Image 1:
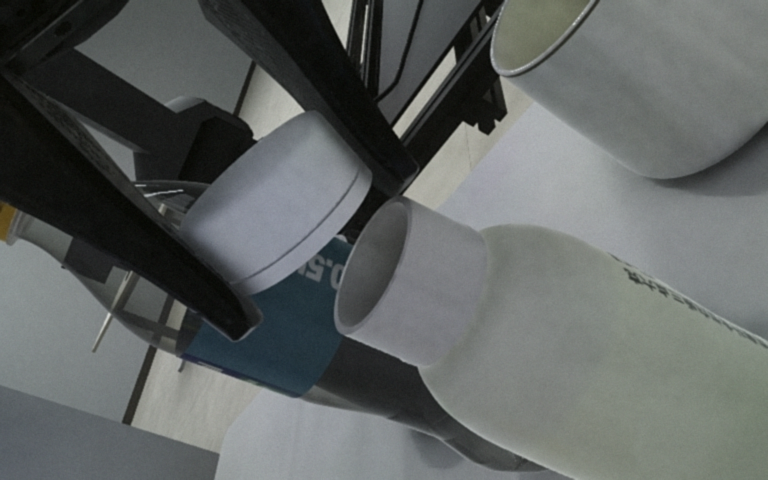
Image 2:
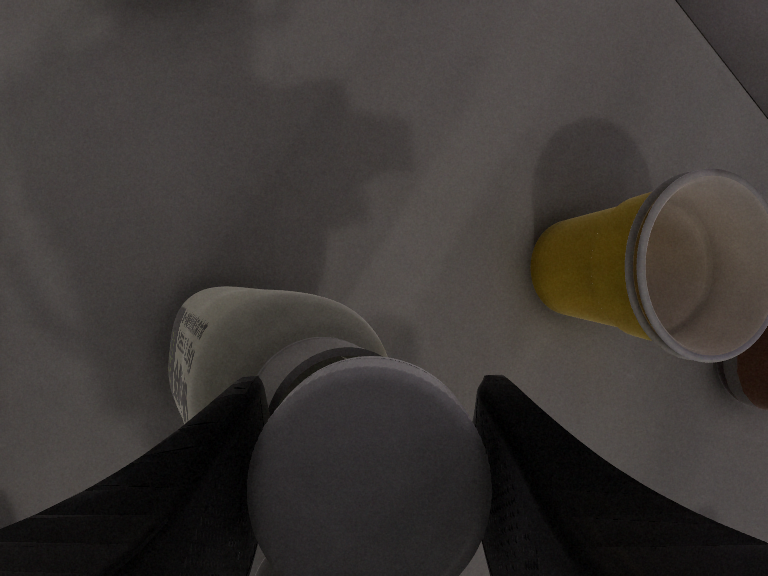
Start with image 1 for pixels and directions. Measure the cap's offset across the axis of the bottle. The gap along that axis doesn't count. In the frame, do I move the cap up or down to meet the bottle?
down

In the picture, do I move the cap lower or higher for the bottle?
Move it lower in the picture.

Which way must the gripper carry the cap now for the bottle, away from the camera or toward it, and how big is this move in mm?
Toward the camera, 2.6 mm.

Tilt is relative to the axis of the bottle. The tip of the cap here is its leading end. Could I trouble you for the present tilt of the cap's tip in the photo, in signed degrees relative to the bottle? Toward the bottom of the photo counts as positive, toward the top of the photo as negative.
+21.8°

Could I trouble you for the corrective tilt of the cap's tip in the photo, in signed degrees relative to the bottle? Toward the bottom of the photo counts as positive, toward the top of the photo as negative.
-21.8°

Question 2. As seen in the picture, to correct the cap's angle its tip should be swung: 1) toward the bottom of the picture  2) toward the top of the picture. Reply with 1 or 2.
2

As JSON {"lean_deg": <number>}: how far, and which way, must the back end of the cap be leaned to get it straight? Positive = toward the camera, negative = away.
{"lean_deg": -4.2}

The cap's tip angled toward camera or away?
away
